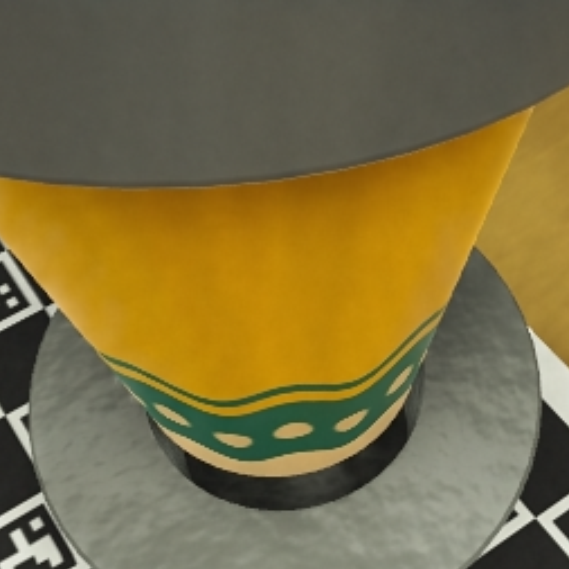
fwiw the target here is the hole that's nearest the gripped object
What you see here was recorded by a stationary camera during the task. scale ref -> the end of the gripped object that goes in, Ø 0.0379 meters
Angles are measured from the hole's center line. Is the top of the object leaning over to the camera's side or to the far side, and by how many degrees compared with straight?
To the far side, 3 degrees.
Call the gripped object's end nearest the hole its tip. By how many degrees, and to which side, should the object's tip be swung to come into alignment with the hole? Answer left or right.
2 degrees, right
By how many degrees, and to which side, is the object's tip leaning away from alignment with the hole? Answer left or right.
2 degrees, left
